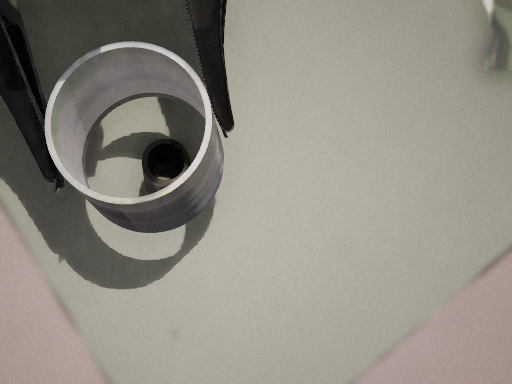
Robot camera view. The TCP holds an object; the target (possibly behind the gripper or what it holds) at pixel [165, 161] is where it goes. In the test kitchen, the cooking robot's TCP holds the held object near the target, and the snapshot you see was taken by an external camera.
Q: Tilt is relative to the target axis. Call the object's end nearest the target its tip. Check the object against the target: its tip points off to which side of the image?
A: Right

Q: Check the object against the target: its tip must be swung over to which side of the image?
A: Left

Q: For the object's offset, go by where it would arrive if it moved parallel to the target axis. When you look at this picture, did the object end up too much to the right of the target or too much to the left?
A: left

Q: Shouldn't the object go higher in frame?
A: Yes

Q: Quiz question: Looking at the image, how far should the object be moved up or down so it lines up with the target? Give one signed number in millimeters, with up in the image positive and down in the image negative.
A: +0.8 mm
